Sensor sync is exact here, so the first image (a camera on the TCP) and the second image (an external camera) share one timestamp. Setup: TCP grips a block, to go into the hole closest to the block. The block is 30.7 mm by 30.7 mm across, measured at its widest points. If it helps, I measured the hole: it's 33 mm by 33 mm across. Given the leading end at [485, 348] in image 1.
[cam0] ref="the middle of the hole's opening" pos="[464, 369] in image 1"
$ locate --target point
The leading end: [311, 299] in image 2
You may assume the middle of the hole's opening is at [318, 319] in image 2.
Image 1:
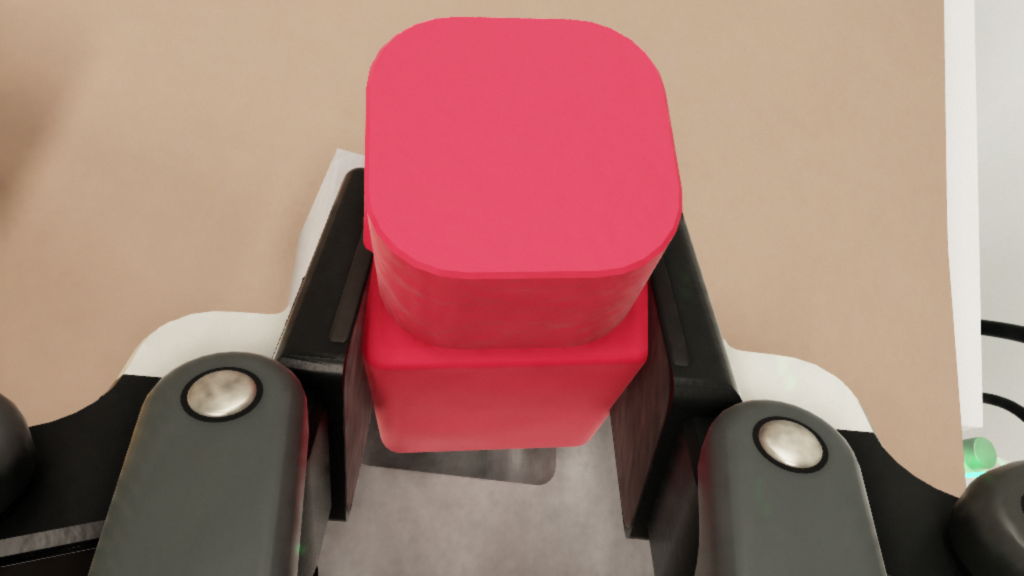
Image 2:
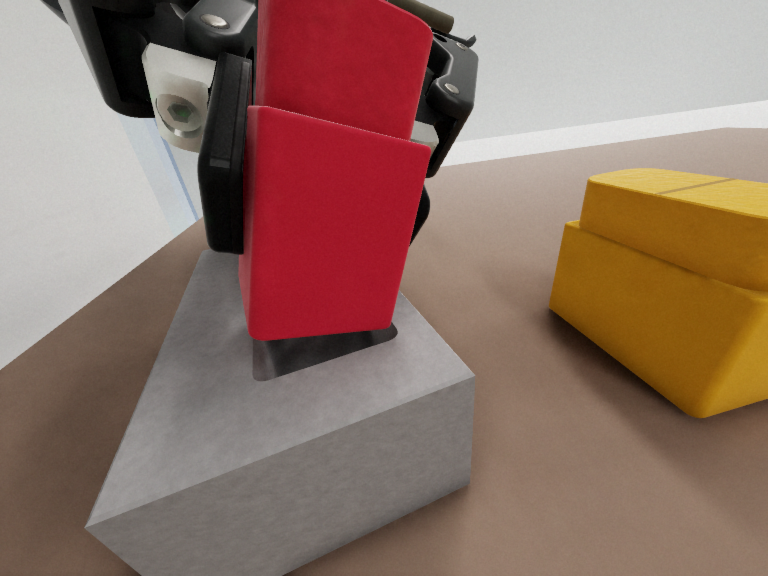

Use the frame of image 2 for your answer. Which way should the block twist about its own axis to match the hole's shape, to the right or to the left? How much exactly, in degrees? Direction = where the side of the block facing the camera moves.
6 deg left
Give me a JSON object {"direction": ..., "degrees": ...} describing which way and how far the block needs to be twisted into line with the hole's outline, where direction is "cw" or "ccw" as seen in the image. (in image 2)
{"direction": "cw", "degrees": 6}
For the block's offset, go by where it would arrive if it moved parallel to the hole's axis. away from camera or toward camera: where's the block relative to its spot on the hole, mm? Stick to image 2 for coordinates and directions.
toward camera, 1.5 mm
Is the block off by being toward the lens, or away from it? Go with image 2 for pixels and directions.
Toward the lens, 1.5 mm.
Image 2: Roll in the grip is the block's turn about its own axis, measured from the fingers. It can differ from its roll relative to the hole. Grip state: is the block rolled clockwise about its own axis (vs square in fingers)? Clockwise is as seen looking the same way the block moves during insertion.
no
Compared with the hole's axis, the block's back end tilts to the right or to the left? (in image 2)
right
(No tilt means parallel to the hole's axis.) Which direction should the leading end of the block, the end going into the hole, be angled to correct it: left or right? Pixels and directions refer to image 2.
right
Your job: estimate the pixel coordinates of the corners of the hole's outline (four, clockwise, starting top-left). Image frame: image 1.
[373, 251], [561, 291], [555, 487], [346, 463]
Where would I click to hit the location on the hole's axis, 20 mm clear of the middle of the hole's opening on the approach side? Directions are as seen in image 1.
[515, 334]
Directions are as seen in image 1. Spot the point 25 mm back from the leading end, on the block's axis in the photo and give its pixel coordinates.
[497, 280]
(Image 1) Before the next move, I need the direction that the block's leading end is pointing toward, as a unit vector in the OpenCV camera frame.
[-0.09, 0.40, 0.91]
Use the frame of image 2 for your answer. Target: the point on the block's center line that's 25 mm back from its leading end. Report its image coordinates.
[324, 195]
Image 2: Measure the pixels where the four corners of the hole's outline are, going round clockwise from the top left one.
[253, 307], [360, 278], [402, 336], [252, 385]
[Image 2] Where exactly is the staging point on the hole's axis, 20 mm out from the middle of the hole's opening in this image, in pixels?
[300, 248]
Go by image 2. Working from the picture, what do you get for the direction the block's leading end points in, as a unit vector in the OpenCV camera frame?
[-0.20, 0.89, 0.41]
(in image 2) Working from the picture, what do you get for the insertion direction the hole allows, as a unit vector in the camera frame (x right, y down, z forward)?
[0.11, 0.86, 0.49]
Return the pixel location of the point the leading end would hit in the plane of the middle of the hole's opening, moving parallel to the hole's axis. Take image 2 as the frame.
[317, 323]
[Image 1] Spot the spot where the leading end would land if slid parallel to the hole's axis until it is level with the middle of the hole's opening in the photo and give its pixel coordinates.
[467, 360]
